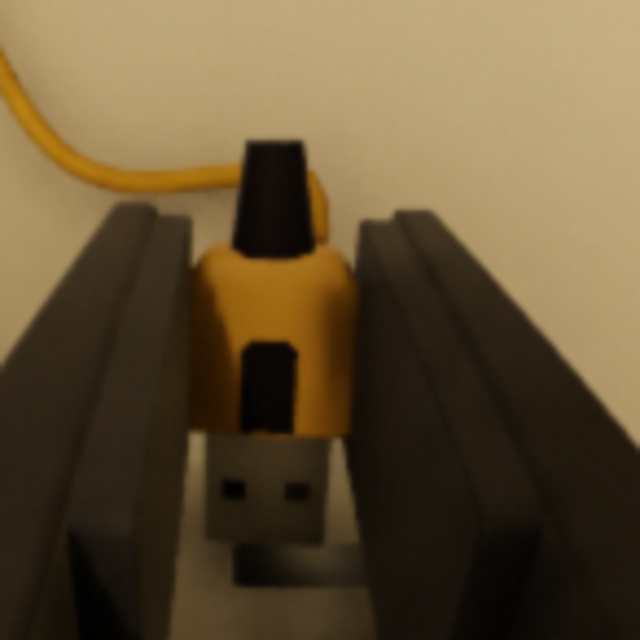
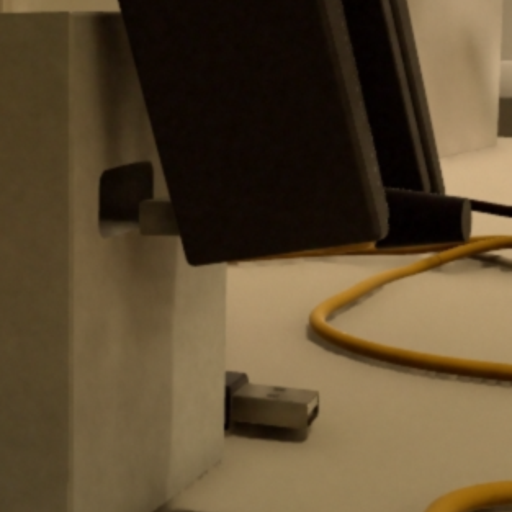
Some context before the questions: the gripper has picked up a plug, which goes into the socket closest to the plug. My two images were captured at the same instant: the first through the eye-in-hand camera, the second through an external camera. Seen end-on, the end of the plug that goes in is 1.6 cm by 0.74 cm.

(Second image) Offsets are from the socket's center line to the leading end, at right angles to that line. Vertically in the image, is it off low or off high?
Low
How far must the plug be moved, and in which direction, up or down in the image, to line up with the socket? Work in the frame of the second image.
1.9 mm up
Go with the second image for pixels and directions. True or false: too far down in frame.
True
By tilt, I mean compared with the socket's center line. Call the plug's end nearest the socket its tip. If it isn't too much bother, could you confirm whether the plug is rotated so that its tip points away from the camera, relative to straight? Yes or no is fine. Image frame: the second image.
Yes
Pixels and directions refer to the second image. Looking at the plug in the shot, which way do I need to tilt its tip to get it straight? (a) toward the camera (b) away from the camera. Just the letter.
a
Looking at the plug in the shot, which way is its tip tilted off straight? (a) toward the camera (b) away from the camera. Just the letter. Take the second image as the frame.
b
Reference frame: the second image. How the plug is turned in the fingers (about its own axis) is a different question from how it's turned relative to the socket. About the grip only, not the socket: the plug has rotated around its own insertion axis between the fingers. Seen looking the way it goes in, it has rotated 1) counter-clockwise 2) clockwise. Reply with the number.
2
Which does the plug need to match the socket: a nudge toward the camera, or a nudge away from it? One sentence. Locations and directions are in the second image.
It needs a nudge toward the camera.
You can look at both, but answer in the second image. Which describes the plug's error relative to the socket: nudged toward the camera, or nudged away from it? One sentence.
It's nudged away from the camera.
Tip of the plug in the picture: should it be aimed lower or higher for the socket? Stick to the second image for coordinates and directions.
higher
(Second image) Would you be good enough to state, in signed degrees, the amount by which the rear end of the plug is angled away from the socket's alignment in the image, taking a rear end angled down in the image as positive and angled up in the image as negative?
-3°
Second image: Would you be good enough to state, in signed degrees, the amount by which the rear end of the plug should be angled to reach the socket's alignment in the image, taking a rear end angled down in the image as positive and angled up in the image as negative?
+3°
